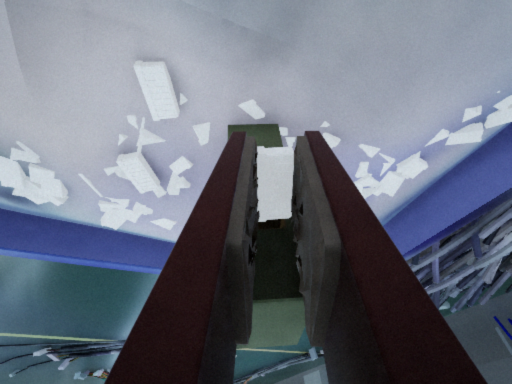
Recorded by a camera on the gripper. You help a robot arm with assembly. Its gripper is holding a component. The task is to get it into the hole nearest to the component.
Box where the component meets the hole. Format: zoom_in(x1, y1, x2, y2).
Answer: zoom_in(230, 130, 370, 270)
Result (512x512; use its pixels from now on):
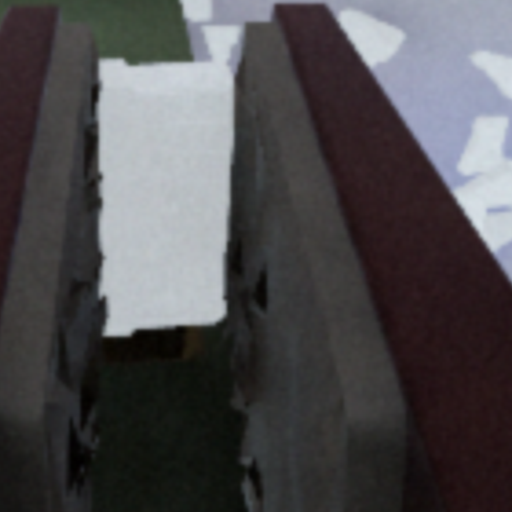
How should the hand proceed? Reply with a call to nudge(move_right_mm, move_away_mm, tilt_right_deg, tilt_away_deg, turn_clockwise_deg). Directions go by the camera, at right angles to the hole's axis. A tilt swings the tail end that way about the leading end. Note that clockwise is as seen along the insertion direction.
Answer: nudge(-2.3, -0.8, 4, -15, 1)
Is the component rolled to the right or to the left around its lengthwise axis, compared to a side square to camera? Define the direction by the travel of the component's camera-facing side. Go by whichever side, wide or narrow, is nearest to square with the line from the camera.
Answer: Right
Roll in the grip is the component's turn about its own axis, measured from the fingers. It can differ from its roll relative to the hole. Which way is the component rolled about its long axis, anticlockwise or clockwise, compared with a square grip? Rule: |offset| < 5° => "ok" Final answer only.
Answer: Anticlockwise
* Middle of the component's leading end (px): x=160, y=314
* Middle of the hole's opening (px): x=129, y=330
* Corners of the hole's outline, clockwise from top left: x=61, y=303, x=190, y=297, x=201, y=358, x=64, y=364
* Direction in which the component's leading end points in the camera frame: [0.02, 0.85, 0.52]
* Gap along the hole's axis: 1.2 mm
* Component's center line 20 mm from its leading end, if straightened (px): x=181, y=118
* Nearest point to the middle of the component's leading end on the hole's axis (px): x=130, y=320
